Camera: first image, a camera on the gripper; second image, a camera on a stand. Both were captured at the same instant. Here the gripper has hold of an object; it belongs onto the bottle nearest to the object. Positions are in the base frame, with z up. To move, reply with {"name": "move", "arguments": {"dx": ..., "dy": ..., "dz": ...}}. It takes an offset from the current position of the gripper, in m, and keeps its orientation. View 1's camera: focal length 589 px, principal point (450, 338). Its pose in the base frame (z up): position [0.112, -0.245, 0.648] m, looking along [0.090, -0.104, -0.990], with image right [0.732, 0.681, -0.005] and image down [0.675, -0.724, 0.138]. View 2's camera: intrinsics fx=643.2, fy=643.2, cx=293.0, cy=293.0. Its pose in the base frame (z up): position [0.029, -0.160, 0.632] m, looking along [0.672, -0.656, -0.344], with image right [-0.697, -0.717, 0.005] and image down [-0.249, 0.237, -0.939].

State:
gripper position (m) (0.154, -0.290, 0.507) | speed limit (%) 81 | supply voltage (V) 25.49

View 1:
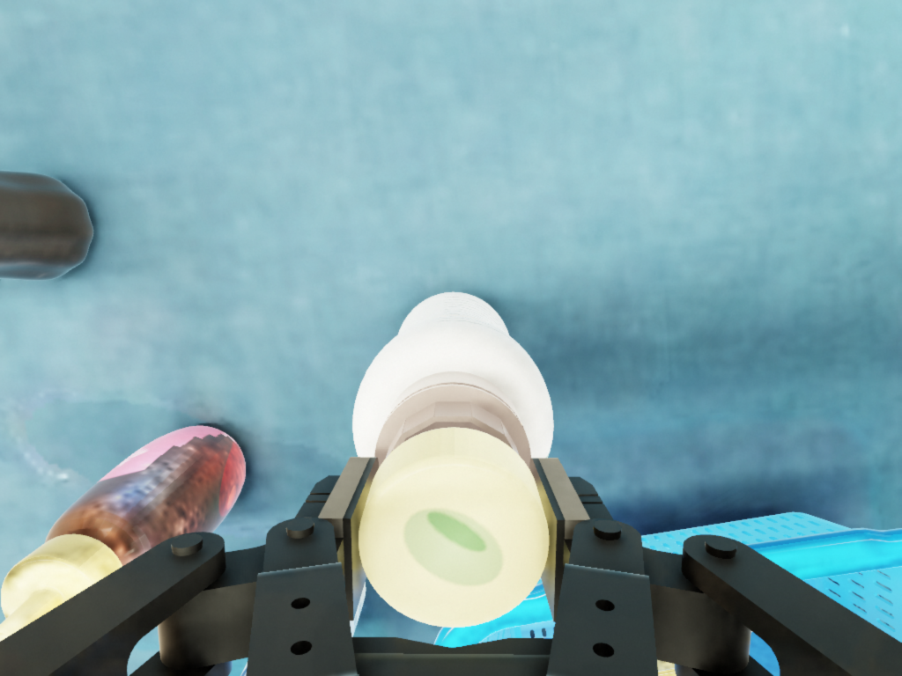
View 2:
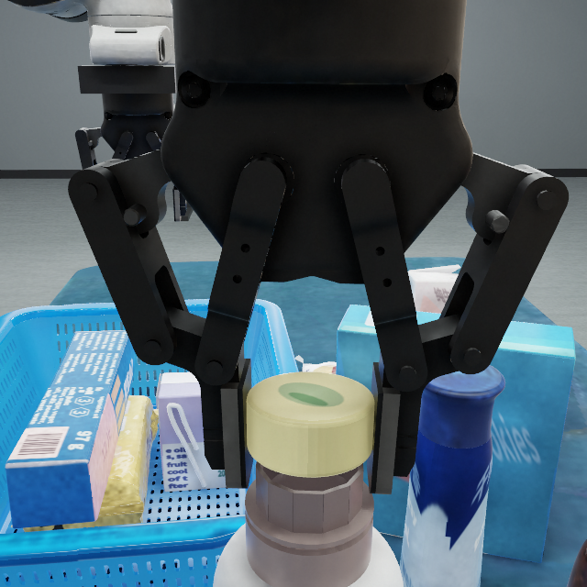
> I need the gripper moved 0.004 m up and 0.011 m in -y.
{"name": "move", "arguments": {"dx": 0.000, "dy": -0.011, "dz": 0.004}}
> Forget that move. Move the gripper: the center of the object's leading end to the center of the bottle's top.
{"name": "move", "arguments": {"dx": -0.003, "dy": 0.003, "dz": -0.002}}
